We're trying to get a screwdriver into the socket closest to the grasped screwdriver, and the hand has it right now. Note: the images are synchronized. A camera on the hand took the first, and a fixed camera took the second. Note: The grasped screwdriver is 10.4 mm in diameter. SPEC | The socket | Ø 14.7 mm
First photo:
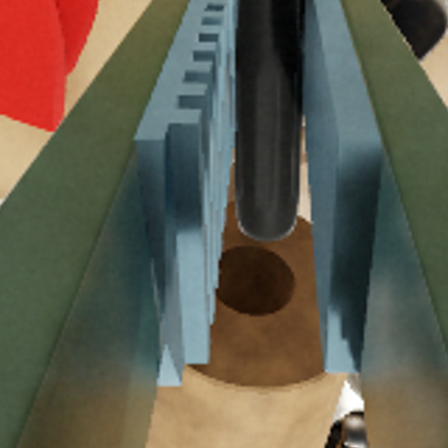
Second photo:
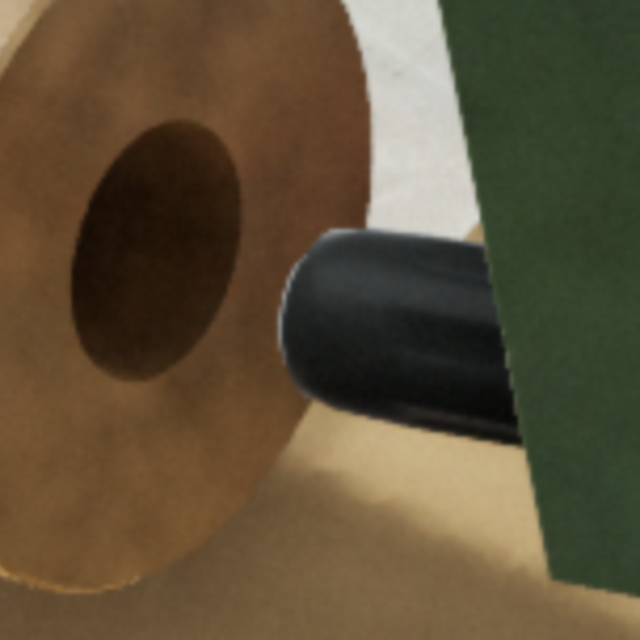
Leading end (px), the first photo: x=267, y=225
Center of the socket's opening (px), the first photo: x=252, y=278
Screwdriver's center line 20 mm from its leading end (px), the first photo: x=267, y=119
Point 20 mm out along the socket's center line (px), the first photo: x=273, y=182
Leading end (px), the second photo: x=309, y=311
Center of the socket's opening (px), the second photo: x=157, y=251
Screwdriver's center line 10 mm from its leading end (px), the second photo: x=472, y=339
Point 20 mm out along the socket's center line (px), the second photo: x=444, y=340
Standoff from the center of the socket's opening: 1.1 cm
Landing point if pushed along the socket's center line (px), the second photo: x=152, y=263
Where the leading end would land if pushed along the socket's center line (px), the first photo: x=256, y=276
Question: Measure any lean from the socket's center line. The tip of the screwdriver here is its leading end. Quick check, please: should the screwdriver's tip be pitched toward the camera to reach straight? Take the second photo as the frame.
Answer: No
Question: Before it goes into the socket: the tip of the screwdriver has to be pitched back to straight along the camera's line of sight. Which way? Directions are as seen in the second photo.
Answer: Away from the lens
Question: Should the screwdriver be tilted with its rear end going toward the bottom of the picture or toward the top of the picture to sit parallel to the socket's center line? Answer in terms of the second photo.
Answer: Down
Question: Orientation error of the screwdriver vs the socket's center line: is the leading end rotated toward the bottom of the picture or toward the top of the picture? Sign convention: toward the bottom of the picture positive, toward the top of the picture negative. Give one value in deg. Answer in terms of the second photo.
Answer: 7
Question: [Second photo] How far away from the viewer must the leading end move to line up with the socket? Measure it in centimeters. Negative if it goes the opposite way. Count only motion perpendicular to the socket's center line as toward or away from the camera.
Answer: 0.0
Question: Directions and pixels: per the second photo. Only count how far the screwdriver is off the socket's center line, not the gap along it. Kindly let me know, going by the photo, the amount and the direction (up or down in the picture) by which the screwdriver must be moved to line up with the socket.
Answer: Up, 1 mm
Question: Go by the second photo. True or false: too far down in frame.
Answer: True
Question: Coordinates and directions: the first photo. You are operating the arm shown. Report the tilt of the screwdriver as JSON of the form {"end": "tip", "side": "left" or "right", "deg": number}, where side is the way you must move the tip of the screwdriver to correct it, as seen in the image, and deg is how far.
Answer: {"end": "tip", "side": "left", "deg": 10}
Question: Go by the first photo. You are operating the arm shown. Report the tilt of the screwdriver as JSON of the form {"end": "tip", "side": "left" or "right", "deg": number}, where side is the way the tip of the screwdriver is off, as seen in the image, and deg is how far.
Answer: {"end": "tip", "side": "right", "deg": 10}
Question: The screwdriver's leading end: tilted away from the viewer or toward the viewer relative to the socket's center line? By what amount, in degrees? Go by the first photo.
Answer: 1° away
